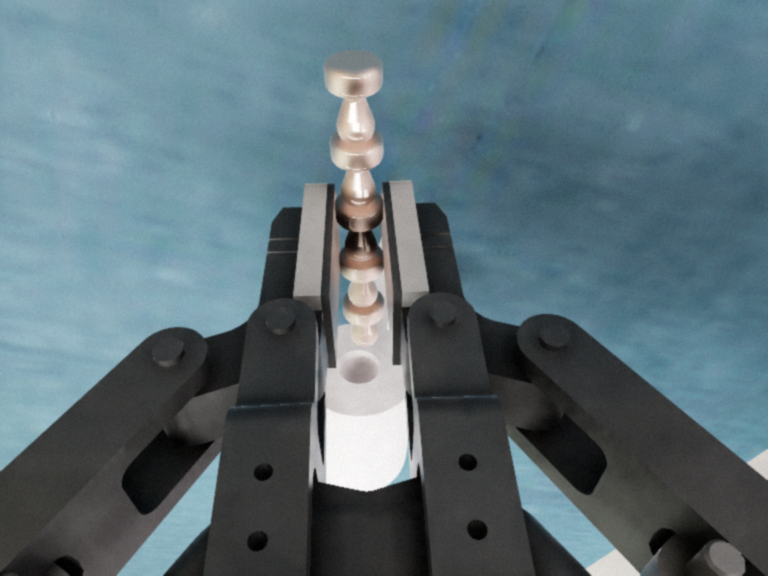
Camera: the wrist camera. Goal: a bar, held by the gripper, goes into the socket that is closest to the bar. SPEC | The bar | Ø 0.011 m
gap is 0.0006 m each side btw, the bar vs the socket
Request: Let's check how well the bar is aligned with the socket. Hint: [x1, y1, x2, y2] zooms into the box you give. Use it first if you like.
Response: [270, 240, 470, 440]
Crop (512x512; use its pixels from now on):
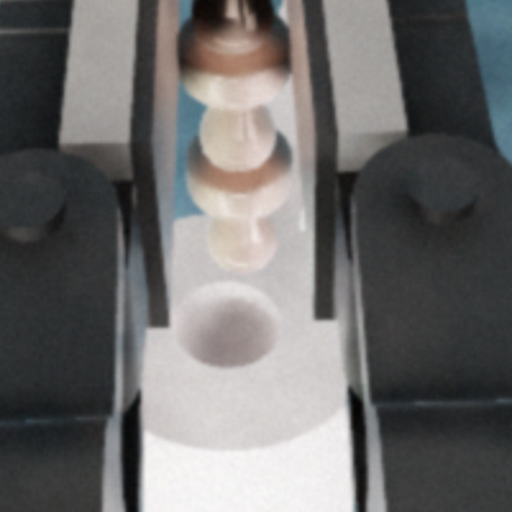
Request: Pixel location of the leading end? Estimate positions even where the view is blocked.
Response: (242,253)
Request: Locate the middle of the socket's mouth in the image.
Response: (227,323)
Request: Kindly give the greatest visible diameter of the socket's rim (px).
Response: 108 px
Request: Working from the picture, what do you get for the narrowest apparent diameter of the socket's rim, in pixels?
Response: 86 px
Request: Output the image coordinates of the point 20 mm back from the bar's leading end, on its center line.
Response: (237,125)
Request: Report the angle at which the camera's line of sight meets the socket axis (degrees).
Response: 38°
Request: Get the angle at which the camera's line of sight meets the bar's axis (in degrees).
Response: 40°
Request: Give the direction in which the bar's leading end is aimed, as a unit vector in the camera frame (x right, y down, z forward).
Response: [0.00, 0.70, 0.71]
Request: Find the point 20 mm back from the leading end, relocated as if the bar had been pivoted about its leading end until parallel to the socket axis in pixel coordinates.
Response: (248,123)
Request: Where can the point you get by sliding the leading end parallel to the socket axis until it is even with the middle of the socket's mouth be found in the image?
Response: (240,310)
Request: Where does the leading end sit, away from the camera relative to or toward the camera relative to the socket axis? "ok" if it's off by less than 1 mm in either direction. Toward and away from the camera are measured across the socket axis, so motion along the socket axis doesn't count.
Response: Away
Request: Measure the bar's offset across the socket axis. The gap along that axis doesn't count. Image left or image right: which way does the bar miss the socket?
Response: Image right
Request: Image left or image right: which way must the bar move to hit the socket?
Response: Image left
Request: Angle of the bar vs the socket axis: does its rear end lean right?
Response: No
